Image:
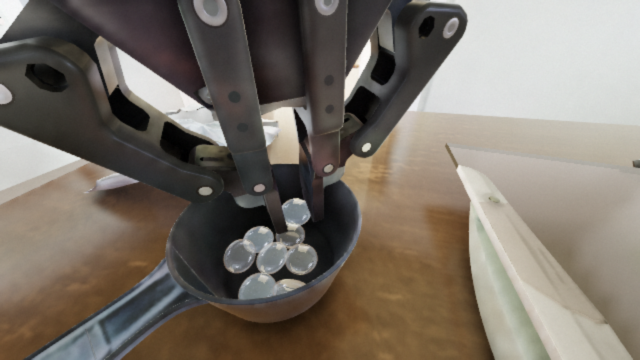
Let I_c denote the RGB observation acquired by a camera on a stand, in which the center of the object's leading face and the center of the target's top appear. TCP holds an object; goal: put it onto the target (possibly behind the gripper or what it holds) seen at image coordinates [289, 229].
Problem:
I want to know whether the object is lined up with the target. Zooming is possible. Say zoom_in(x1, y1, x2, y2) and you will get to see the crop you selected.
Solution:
zoom_in(240, 180, 340, 280)
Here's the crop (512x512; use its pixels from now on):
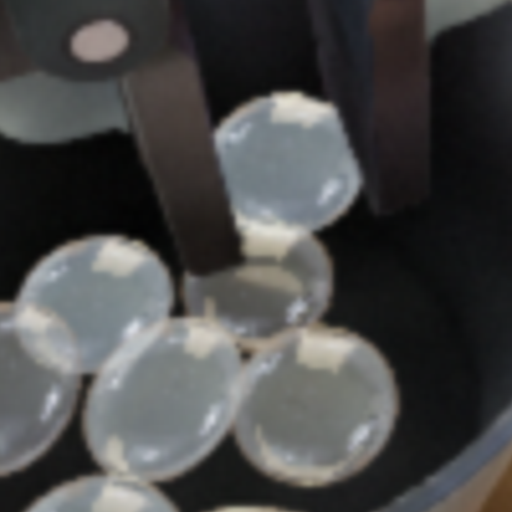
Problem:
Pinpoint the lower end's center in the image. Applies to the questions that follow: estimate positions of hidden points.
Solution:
[287, 180]
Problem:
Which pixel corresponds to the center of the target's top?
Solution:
[254, 252]
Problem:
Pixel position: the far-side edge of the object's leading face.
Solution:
[280, 123]
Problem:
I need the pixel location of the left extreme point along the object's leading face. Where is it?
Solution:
[212, 192]
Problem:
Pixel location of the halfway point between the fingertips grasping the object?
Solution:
[285, 172]
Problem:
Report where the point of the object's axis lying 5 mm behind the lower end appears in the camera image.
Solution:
[282, 156]
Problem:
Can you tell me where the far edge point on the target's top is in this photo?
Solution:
[252, 218]
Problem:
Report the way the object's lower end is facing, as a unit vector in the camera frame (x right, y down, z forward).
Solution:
[0.02, 0.70, 0.71]
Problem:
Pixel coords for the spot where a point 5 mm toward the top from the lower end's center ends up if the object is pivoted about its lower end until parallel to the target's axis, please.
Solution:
[284, 150]
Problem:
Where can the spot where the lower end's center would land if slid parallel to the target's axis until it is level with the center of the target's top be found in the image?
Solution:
[292, 241]
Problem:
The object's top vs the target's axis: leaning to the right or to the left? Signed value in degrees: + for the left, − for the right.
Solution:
+3
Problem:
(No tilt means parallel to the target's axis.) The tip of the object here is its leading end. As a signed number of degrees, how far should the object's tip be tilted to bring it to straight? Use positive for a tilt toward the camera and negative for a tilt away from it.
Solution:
+10°
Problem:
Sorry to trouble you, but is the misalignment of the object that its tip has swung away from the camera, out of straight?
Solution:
Yes
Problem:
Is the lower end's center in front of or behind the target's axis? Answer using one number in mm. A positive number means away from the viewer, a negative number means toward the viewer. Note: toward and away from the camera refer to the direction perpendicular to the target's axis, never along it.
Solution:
+1.0
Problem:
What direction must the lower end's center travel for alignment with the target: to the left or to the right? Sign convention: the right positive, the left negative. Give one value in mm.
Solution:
-4.8
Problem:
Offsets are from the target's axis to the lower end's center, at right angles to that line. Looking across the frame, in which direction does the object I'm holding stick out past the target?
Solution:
To the right.
